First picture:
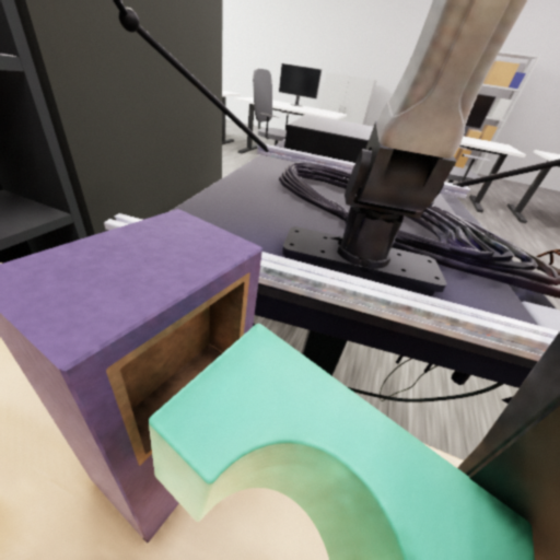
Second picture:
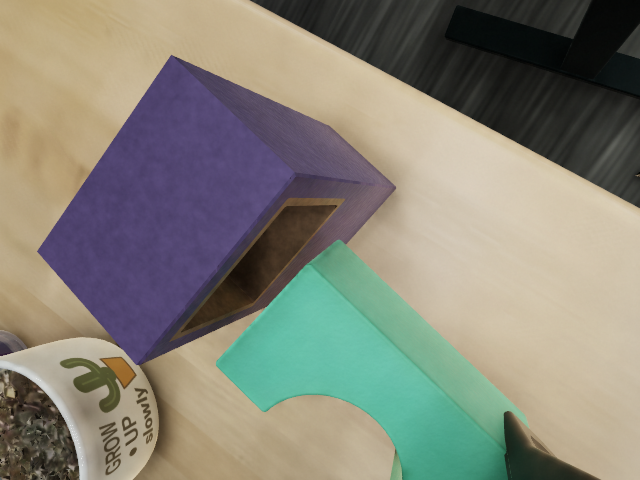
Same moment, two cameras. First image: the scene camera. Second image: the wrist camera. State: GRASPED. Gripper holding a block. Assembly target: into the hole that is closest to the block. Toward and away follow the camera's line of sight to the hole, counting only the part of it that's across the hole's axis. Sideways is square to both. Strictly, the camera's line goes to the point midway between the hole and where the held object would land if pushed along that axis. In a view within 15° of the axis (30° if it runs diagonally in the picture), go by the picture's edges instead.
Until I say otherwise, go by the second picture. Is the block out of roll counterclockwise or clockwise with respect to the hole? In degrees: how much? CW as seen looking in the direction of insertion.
counterclockwise, 1°
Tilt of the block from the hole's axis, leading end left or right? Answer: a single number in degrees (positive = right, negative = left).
-1
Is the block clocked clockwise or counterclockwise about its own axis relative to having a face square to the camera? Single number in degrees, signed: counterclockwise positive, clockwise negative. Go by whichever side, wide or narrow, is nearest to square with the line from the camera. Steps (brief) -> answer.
Across its leading end, its midline runs from [240, 339] to [325, 248]
Square to the camera, that would run from [233, 345] to [327, 247]
So it's rolled about 24° counterclockwise
Answer: 24
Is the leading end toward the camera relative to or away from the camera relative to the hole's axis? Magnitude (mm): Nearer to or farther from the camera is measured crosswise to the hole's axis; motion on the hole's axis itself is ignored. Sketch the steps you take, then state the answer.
The second picture: leading end at [281, 295], hole at [266, 262]
The first picture: leading end at [206, 396], hole at [197, 364]
Let g be the gap along the axis, d the offset away from the second picture's camera, and s the offset to the right in the second picture
s ≈ -3.4 mm
In the second picture it looks 9.1 mm out along the axis: 0.97 g + 0.23 d = 9.1
In the first picture it looks 5.1 mm across the axis (down is positive): 0.76 d - 0.65 s = 5.1
Solving: g = 8.5 mm, d = 3.8 mm
Answer: away, 3.8 mm
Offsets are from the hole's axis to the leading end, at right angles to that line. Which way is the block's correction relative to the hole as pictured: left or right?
Right
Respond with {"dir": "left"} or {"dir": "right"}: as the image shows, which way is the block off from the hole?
{"dir": "left"}
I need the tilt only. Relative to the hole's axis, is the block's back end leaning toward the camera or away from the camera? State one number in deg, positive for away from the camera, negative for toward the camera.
7
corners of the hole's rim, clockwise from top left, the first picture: [119, 368], [244, 281], [237, 363], [145, 455]
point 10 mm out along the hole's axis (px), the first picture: [222, 383]
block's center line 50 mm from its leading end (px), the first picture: [362, 537]
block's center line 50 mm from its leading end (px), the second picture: [415, 426]
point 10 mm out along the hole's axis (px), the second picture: [292, 288]
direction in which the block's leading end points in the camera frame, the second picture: [-0.72, -0.69, 0.06]
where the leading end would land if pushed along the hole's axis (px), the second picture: [260, 273]
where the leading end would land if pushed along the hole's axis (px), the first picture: [185, 379]
